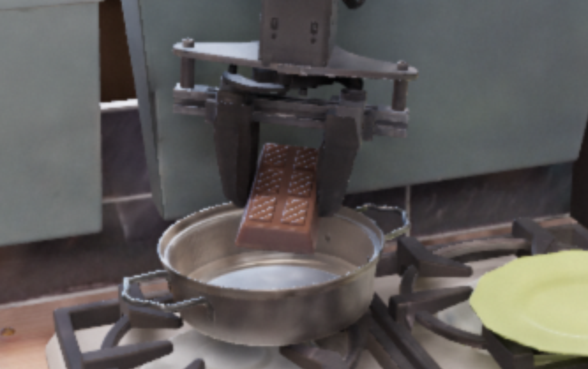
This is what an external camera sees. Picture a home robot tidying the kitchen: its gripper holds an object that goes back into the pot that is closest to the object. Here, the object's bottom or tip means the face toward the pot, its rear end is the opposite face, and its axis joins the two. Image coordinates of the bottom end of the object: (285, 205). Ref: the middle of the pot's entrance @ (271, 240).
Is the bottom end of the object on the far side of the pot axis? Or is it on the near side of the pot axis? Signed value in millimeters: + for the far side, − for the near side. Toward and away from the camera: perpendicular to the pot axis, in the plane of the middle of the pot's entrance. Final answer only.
9.4

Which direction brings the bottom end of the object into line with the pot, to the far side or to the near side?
near side

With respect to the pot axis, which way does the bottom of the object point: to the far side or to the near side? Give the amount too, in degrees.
13.2° to the far side

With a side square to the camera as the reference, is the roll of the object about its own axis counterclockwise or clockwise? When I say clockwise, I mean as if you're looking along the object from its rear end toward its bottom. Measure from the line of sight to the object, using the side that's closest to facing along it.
clockwise

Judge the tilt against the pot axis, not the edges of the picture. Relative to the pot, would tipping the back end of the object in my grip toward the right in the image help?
No

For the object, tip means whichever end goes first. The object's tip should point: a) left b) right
b

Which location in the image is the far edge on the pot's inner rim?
(270, 199)

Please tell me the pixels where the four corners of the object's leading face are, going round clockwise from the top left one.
(258, 158), (331, 166), (313, 256), (234, 247)

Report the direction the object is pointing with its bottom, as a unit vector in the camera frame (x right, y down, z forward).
[-0.06, 0.75, 0.65]

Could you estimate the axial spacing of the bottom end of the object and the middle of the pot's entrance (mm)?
12.6

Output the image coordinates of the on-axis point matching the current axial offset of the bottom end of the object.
(270, 214)

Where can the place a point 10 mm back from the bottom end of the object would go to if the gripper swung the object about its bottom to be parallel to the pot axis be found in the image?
(284, 183)

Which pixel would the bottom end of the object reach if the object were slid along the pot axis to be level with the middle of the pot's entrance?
(286, 231)
